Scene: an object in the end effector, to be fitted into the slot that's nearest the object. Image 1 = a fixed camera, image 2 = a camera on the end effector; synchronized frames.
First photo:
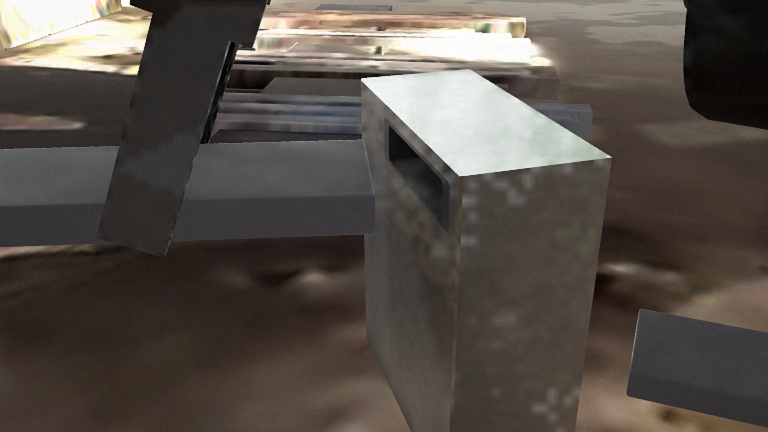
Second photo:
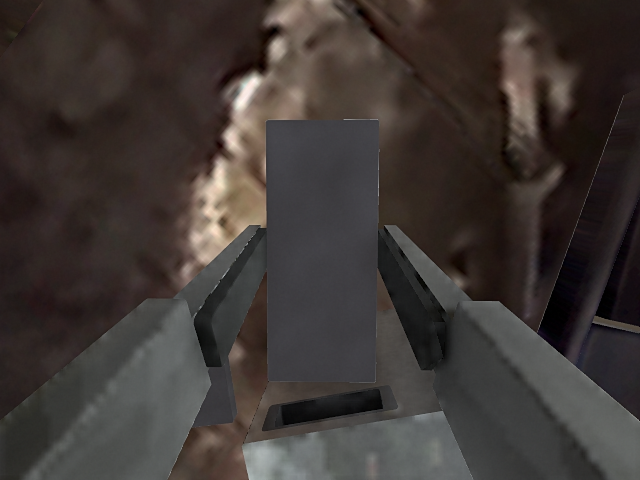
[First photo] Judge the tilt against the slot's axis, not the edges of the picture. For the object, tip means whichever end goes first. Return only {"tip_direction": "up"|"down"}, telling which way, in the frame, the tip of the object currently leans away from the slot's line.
{"tip_direction": "down"}

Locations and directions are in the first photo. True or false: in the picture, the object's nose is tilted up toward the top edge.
False

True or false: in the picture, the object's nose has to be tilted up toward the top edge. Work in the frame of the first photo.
True

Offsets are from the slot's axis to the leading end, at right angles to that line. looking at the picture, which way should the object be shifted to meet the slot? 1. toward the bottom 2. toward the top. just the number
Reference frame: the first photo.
2

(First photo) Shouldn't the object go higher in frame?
Yes

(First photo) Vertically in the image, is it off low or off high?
Low

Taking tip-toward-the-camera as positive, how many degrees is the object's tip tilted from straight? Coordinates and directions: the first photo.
11 degrees

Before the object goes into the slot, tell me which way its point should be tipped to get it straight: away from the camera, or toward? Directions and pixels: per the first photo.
Away

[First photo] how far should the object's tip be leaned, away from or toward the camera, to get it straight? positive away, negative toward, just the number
+11°
